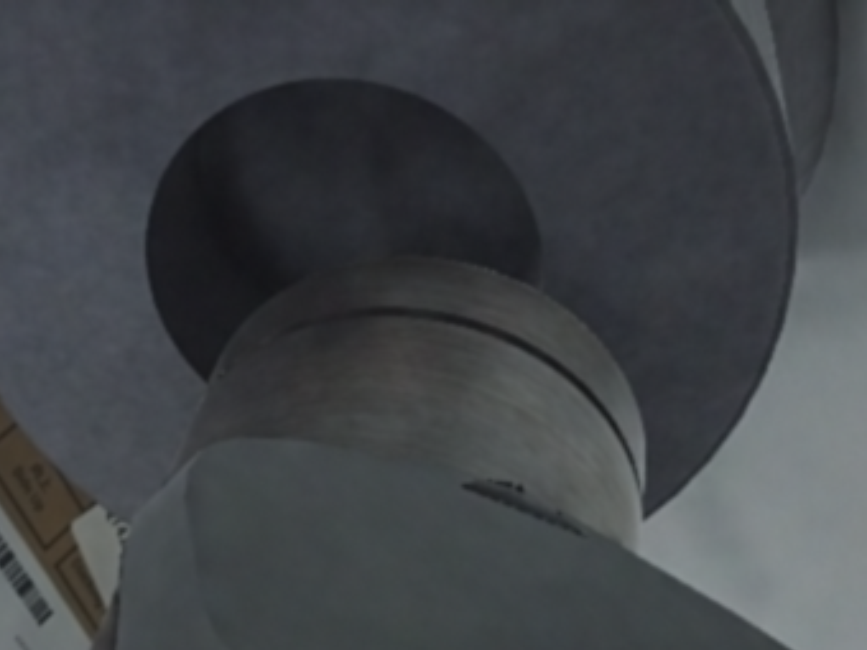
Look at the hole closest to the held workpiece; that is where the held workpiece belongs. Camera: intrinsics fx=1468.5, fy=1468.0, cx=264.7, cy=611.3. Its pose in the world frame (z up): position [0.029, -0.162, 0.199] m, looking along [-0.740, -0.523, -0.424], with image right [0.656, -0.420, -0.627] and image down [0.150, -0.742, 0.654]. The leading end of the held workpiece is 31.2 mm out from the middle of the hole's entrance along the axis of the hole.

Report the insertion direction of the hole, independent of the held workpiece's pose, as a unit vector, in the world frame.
[-0.51, 0.02, -0.86]
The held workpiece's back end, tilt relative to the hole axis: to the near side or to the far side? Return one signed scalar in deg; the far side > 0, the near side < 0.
1
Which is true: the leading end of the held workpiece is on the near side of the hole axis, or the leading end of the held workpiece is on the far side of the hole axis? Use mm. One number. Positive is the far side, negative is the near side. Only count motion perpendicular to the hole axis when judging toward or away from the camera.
2.2
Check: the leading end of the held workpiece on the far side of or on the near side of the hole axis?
Far side
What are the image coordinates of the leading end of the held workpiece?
(418, 452)
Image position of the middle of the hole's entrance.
(340, 276)
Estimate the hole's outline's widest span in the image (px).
403
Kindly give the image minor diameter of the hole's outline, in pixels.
358
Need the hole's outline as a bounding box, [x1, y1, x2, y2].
[145, 78, 543, 443]
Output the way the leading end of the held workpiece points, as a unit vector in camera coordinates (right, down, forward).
[0.22, -0.66, 0.72]
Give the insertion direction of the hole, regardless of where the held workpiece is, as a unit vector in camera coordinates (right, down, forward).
[0.19, -0.65, 0.73]
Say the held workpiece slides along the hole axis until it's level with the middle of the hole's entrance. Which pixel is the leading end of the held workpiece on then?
(445, 317)
